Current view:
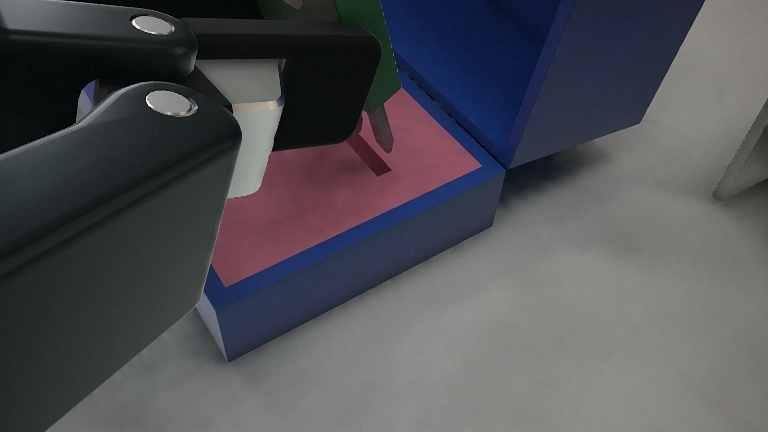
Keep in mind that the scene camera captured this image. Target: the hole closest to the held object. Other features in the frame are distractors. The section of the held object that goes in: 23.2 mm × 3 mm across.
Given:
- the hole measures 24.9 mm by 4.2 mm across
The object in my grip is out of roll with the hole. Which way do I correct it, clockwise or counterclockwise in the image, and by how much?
Clockwise, by 11°.
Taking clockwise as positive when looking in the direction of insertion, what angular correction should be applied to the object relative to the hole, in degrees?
11°
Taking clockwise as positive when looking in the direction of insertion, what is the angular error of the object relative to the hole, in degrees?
-11°
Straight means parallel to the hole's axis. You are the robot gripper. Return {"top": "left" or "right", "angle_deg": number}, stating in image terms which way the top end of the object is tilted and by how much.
{"top": "left", "angle_deg": 14}
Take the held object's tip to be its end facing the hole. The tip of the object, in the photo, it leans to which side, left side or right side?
right
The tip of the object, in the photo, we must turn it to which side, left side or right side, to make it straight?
left
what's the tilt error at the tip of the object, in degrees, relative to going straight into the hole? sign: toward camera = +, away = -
-8°
